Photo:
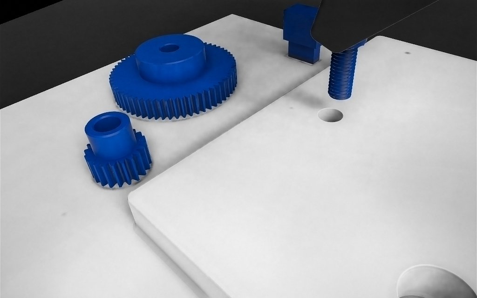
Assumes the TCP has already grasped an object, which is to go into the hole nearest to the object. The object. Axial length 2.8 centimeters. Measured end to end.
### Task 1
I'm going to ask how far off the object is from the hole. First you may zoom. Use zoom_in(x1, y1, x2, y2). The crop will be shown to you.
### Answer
zoom_in(250, 30, 360, 140)
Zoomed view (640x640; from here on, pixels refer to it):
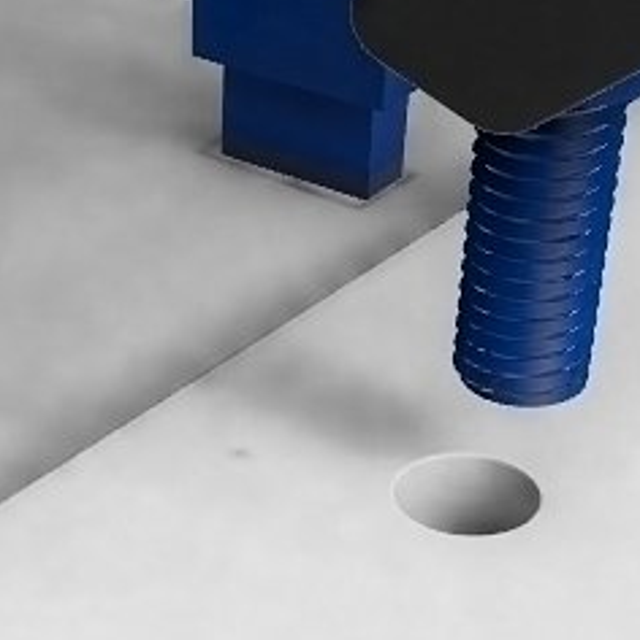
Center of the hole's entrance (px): [466, 492]
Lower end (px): [519, 371]
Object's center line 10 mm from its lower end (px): [537, 226]
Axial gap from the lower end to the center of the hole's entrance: 8.5 mm
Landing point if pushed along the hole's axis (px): [504, 486]
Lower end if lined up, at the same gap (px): [480, 377]
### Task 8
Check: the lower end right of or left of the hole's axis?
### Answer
Right
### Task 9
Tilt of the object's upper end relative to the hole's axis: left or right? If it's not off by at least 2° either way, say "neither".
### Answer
neither
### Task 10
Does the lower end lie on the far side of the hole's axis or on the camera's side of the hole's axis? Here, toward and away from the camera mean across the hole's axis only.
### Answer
Far side
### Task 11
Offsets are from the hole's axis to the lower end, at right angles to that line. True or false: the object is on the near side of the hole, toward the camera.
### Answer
False
